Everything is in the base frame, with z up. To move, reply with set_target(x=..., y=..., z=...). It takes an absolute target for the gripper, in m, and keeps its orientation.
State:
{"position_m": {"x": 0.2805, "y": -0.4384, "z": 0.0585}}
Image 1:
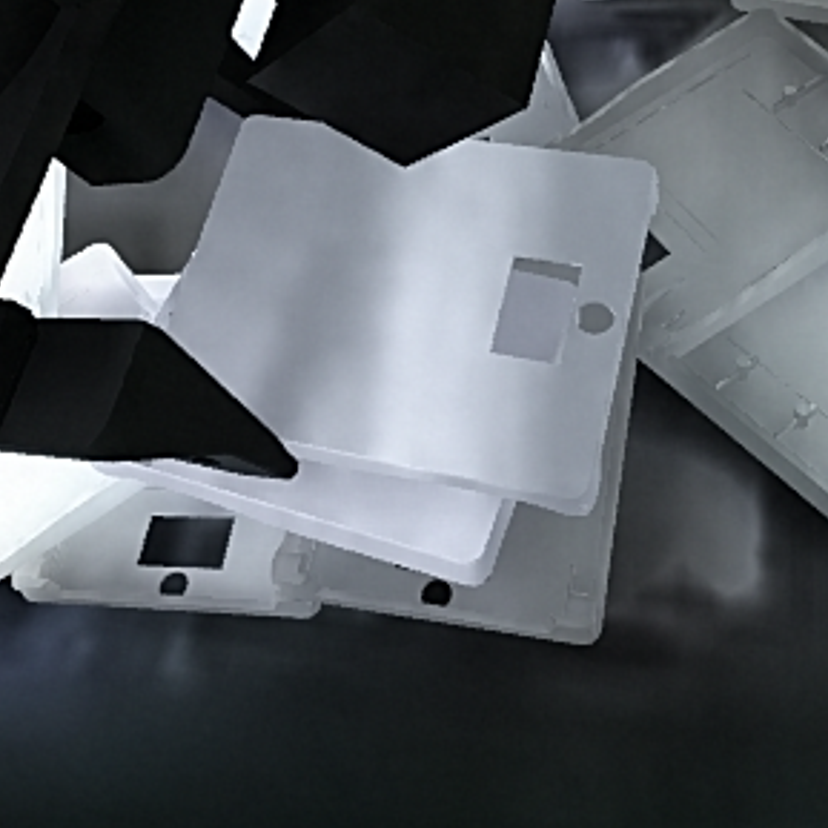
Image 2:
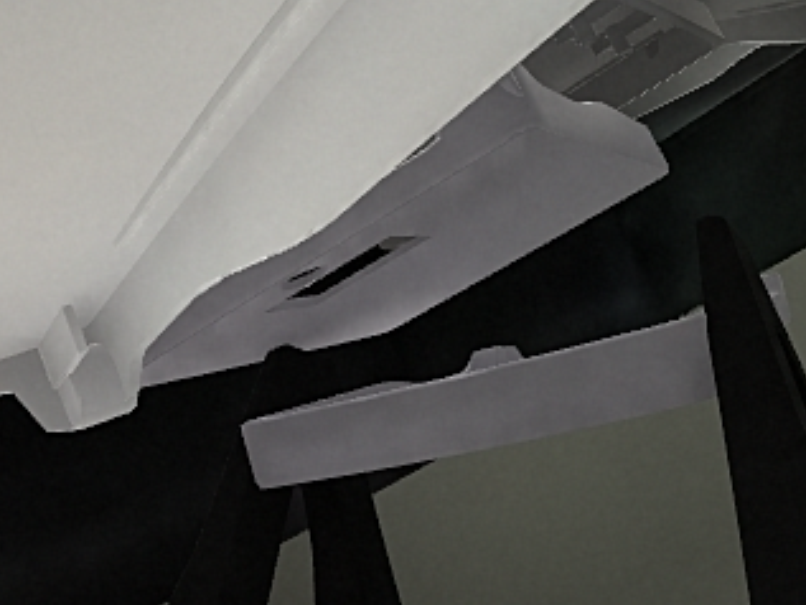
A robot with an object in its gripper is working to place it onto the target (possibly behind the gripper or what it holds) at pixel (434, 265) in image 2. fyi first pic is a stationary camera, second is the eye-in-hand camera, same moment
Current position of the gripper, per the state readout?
{"x": 0.2805, "y": -0.4384, "z": 0.0585}
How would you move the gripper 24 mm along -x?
set_target(x=0.2565, y=-0.4384, z=0.0585)
